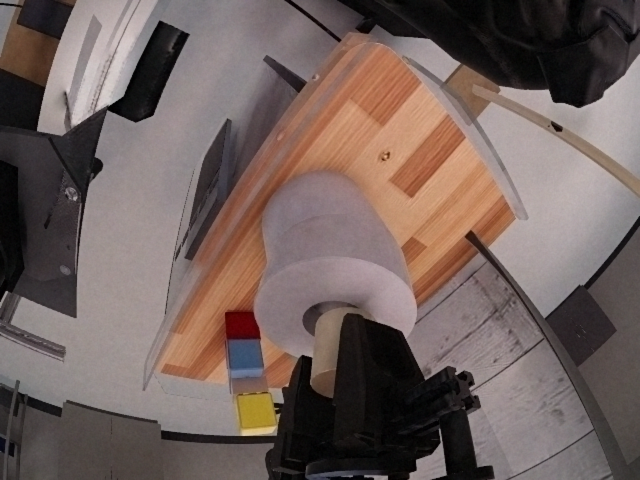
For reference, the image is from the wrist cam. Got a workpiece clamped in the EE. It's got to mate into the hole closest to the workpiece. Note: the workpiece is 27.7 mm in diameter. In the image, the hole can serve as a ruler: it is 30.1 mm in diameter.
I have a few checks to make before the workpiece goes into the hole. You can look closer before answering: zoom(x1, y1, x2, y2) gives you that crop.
zoom(270, 210, 430, 370)
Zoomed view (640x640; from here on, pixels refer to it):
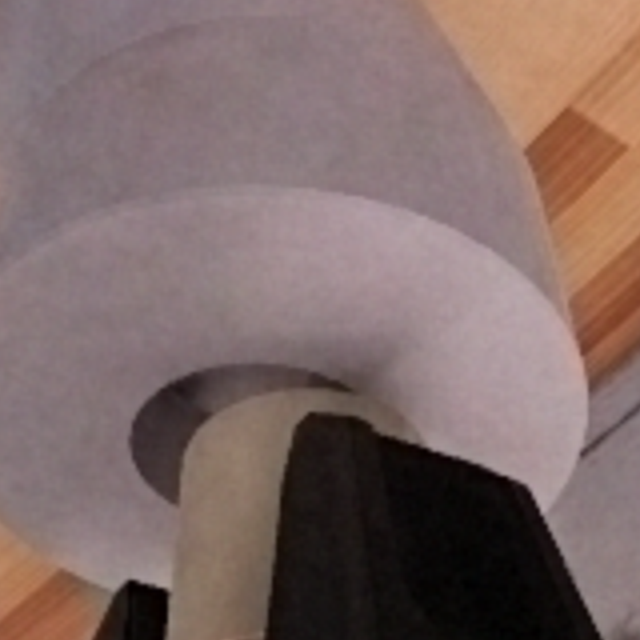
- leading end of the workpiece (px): (306, 468)
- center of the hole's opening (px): (258, 452)
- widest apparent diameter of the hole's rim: 259 px
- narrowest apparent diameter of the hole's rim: 163 px
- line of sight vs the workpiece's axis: 51.2 degrees
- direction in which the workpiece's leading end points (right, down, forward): [0.06, -0.55, 0.83]
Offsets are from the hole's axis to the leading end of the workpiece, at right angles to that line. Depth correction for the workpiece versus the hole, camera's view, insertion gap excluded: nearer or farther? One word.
farther
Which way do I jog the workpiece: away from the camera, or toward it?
away
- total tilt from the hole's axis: 0.7 degrees
